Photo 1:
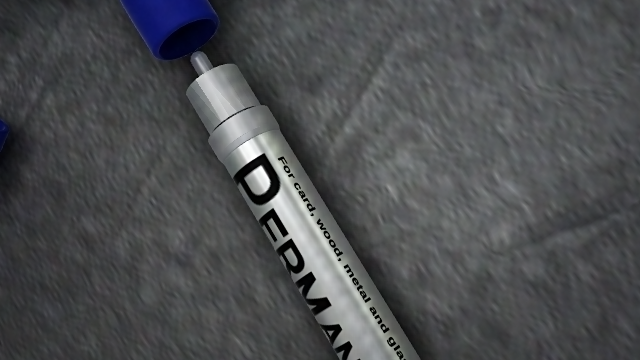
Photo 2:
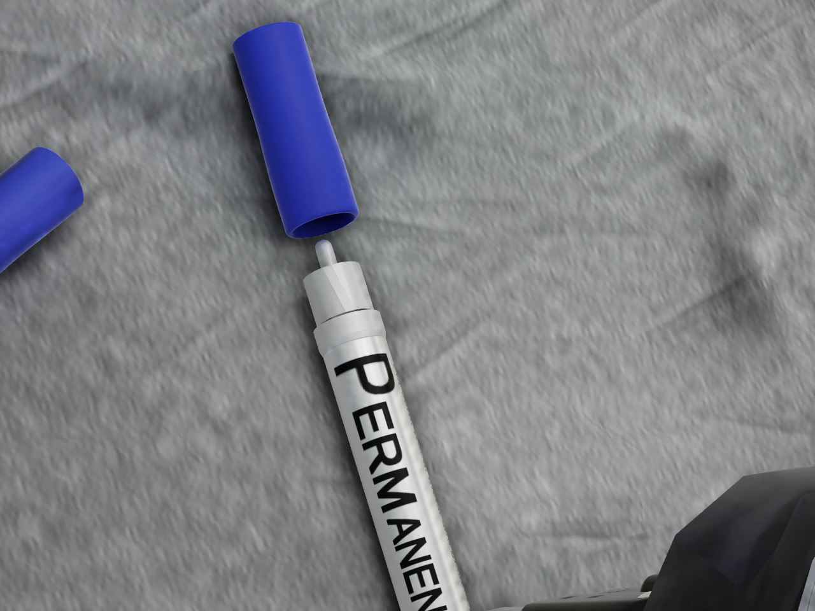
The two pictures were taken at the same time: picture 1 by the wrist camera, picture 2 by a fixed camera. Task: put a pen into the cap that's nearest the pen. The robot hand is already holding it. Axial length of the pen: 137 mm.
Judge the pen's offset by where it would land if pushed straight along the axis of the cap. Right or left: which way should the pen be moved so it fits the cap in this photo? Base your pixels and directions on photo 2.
right
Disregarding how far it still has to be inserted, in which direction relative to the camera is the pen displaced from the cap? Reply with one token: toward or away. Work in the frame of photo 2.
away
